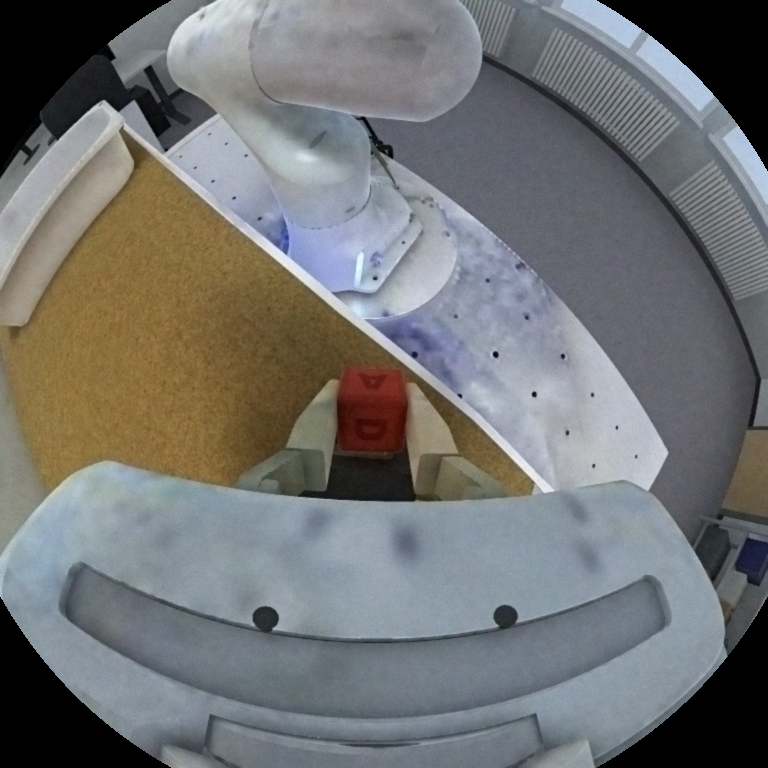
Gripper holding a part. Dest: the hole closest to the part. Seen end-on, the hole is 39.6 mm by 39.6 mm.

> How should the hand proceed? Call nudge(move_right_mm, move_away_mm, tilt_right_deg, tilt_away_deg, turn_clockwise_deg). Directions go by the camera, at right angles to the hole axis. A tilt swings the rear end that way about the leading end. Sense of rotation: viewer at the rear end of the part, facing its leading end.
nudge(-9.2, 11.9, 3, 10, 2)
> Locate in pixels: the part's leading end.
(370, 434)
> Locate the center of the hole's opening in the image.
(355, 435)
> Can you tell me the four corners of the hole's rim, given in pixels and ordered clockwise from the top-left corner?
(328, 417), (386, 423), (387, 456), (317, 449)
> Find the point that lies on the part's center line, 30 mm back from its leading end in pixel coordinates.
(372, 389)
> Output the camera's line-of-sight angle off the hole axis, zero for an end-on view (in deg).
59.2°
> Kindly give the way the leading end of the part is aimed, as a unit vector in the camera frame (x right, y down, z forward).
[-0.06, 0.86, 0.50]
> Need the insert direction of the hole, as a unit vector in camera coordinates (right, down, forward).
[-0.11, 0.93, 0.35]
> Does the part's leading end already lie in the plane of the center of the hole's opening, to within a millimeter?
no
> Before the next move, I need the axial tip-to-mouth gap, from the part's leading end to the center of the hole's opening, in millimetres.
8.8 mm
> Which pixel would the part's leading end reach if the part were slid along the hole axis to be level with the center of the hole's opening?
(369, 447)
